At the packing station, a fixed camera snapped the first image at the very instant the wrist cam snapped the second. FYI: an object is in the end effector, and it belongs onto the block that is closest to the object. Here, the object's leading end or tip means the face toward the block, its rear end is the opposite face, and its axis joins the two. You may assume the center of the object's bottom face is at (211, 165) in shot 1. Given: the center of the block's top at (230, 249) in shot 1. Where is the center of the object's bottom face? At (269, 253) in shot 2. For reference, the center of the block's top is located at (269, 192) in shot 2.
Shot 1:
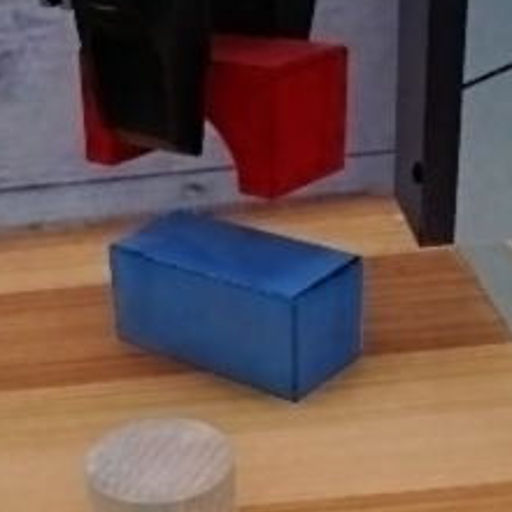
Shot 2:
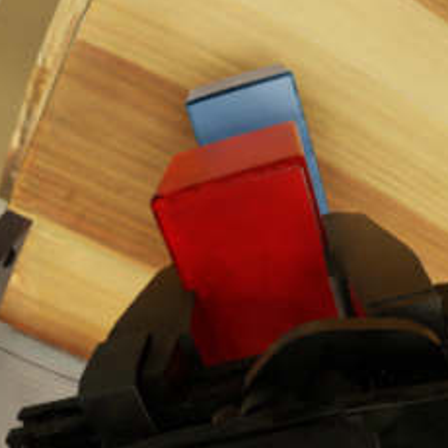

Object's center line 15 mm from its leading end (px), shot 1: (209, 105)
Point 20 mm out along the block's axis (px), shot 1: (227, 173)
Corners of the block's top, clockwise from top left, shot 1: (104, 244), (178, 206), (366, 254), (294, 300)
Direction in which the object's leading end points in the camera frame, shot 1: [0.07, 0.88, 0.47]
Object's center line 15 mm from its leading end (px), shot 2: (270, 283)
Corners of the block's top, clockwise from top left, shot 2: (182, 102), (292, 69), (346, 274), (250, 301)
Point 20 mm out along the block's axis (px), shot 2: (276, 218)
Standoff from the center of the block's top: 19.4 mm
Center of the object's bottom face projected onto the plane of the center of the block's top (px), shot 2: (264, 224)
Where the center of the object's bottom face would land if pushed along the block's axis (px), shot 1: (215, 236)
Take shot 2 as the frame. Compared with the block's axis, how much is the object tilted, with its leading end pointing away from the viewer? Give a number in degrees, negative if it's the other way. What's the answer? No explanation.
-1
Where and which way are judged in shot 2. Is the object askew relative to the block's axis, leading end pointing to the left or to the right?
Right
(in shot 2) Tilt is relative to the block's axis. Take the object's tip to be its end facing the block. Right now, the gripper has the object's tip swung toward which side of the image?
Right
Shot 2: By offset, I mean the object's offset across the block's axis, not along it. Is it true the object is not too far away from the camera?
No
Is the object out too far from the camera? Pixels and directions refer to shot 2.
Yes
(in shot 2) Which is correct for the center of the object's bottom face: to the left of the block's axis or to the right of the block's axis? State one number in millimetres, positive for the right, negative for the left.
-3.3
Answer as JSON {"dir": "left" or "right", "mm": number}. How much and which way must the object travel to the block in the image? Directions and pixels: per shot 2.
{"dir": "right", "mm": 3.3}
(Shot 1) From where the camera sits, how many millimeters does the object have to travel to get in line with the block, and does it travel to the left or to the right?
3.8 mm, to the right
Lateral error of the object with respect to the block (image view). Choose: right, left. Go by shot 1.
Left
